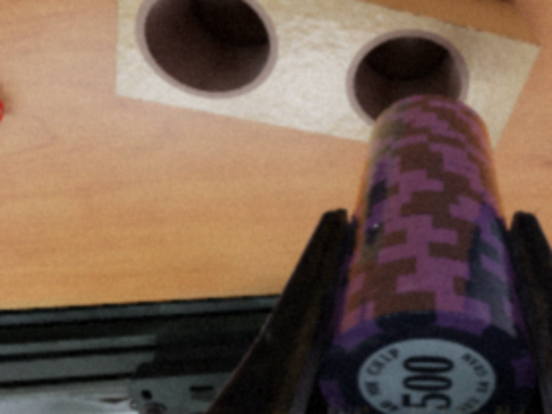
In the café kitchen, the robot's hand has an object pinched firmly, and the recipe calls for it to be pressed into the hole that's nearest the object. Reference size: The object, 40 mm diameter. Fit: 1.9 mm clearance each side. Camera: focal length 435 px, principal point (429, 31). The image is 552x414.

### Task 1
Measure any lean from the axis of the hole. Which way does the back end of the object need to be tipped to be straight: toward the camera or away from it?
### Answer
The back end needs to be tipped away from the camera.
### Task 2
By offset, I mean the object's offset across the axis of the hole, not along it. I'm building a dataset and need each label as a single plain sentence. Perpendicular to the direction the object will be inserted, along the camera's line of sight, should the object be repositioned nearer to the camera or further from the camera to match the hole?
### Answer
It should be repositioned nearer to the camera.
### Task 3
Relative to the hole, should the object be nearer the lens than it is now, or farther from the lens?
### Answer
Nearer
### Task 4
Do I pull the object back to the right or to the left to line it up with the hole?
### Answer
left
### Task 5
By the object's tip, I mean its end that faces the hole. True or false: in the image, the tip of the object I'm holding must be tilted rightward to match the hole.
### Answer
False
